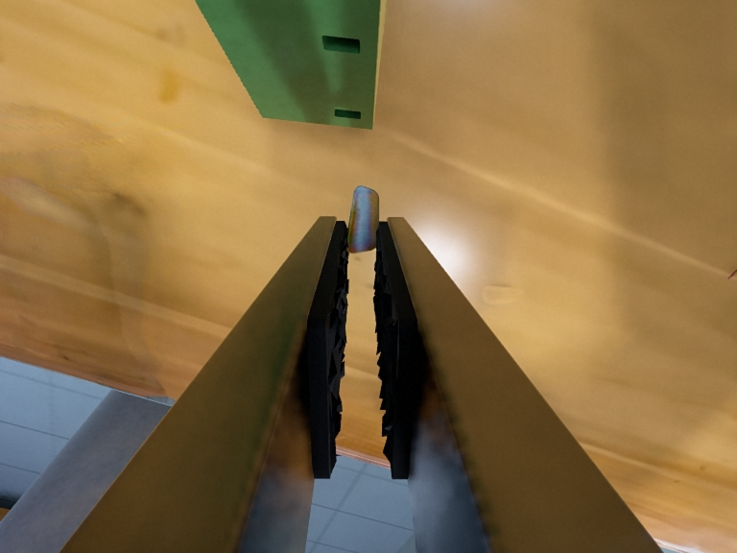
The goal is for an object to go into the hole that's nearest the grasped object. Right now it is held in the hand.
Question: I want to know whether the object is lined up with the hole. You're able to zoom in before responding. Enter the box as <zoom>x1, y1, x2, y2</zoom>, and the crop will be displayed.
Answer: <zoom>210, 0, 560, 350</zoom>
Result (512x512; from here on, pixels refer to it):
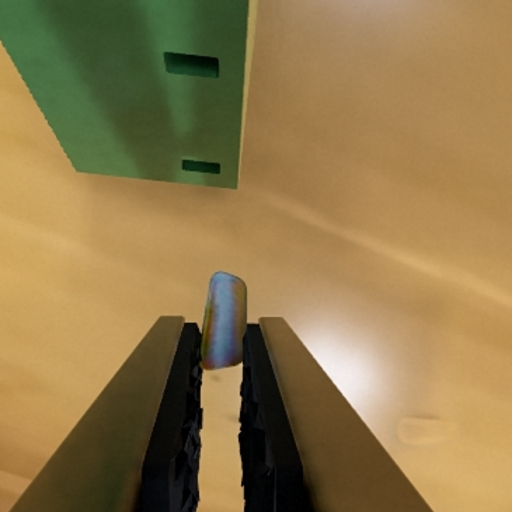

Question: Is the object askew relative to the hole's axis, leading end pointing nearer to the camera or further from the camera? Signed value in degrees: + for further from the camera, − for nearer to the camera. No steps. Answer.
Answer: -7

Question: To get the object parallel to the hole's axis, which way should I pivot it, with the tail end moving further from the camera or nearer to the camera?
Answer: nearer

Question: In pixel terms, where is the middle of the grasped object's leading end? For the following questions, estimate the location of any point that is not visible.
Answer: [228, 272]

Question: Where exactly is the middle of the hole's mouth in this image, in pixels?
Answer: [191, 65]

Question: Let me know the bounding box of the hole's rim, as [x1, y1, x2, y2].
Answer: [162, 51, 219, 78]

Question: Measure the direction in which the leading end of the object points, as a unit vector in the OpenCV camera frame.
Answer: [0.11, -0.99, -0.08]

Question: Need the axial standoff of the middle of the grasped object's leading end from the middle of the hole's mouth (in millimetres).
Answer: 31.4 mm

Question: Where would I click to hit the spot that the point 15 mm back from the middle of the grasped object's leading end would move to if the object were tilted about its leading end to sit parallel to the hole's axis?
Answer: [218, 369]

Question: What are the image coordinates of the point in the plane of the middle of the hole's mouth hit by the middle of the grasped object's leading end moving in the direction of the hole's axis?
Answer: [249, 74]
